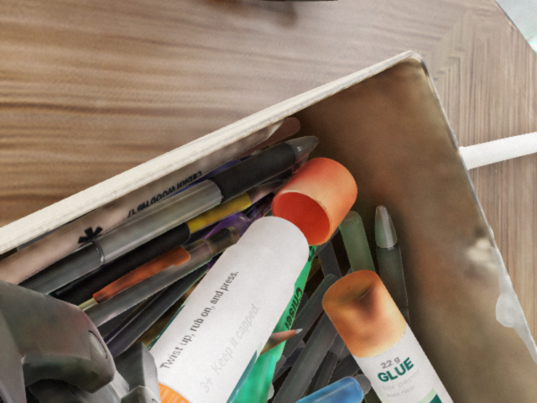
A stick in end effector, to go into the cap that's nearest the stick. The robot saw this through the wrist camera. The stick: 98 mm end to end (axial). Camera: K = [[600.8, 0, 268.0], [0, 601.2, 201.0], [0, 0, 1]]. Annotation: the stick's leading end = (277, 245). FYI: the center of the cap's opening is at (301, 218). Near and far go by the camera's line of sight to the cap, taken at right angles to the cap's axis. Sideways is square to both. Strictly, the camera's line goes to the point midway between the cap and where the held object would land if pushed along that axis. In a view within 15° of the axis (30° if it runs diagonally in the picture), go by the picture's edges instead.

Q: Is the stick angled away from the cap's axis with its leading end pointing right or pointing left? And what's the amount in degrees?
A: 3° left
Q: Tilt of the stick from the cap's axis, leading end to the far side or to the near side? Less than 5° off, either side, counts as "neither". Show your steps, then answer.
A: Leading end at (277, 245)
50 mm back along its center line: (214, 339)
If it were straight, that would be at (196, 347)
The difference has a component of 15.4 px to the near side
At about 1.72 px/mm, that's 15.4 / 1.72 = 9.0 mm
Its back end leans asin(9.0 / 50) = 10° that way, so its leading end points to the far side
Answer: Far side
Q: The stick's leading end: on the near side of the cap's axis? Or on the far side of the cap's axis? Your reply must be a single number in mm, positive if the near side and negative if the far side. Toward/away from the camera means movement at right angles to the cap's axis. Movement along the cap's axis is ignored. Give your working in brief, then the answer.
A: Leading end at (277, 245), cap at (301, 218)
Gap along the axis ≈ 22.4 mm
Pushed straight in, it lands at (305, 209)
Its miss has a component of 9.8 px to the near side
Scale that way ≈ 1.84 px/mm
Offset = 9.8 / 1.84 = 5.3 mm
Answer: 5.3
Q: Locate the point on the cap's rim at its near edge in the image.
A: (315, 200)
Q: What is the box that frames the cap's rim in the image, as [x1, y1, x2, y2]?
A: [273, 191, 330, 243]
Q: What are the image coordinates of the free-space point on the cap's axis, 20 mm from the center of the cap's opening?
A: (276, 250)
